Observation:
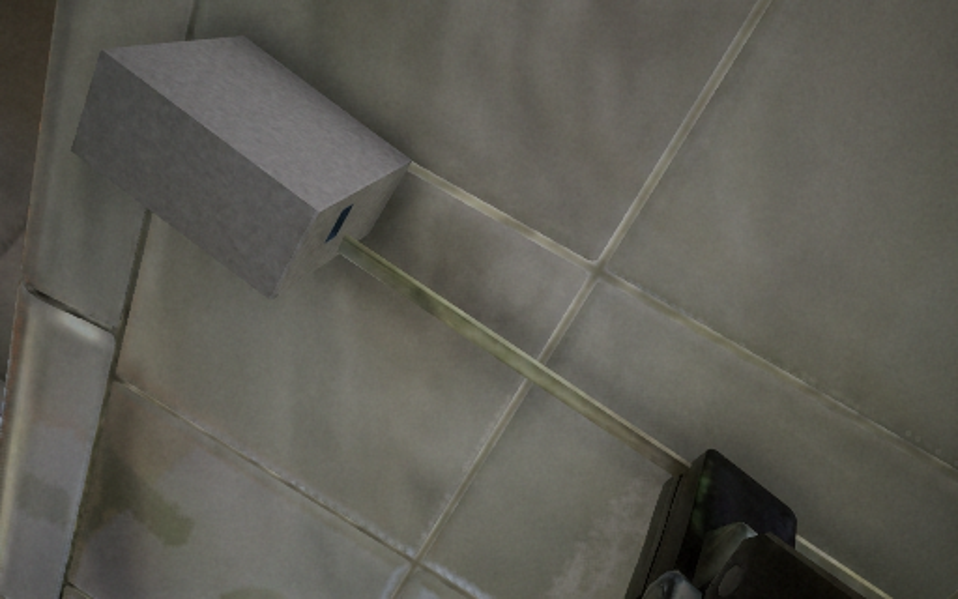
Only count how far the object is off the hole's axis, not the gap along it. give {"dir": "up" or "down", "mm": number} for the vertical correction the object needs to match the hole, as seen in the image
{"dir": "up", "mm": 3}
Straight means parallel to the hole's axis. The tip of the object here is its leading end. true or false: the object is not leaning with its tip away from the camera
true
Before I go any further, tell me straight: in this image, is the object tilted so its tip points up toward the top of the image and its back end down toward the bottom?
No
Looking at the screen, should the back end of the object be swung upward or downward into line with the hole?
downward
